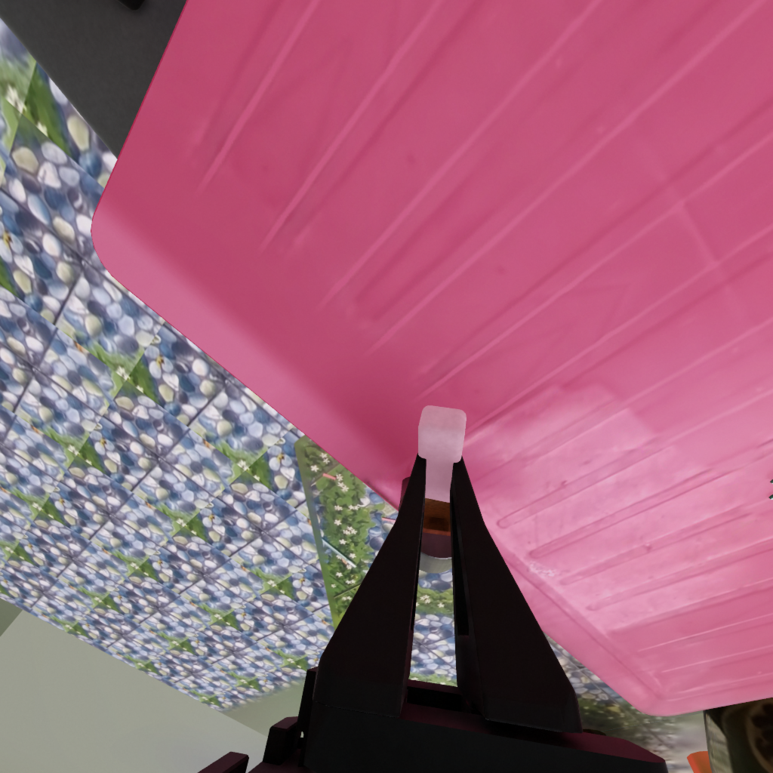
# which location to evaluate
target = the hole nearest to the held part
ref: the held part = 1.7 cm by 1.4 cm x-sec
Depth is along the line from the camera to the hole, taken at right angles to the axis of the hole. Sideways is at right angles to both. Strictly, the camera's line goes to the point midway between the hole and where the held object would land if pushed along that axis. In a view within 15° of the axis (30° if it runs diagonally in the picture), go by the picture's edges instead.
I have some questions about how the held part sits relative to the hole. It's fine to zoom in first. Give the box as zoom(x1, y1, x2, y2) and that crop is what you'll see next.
zoom(340, 410, 510, 580)
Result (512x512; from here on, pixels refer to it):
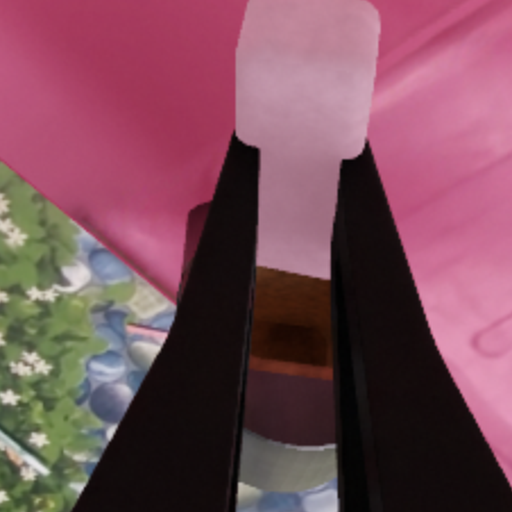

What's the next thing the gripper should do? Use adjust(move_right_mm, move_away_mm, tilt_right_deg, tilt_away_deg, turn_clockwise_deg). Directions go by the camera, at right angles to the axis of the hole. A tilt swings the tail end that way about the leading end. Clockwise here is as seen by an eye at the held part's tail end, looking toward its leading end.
adjust(4.4, -3.3, 7, -6, -7)

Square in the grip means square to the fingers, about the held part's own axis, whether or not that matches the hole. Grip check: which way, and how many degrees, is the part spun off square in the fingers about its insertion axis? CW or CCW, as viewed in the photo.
CW 7°

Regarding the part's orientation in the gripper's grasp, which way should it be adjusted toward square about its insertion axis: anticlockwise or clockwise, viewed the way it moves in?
Anticlockwise
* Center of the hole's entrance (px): (297, 314)
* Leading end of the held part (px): (293, 238)
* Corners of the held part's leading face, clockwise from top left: (249, 193), (349, 211), (340, 287), (235, 265)
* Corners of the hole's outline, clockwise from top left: (244, 261), (352, 275), (353, 370), (239, 355)
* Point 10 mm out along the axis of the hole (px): (304, 294)
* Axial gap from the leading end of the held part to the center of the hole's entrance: 21.4 mm
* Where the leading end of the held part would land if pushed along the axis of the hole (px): (278, 286)
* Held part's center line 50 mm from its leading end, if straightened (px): (343, 72)
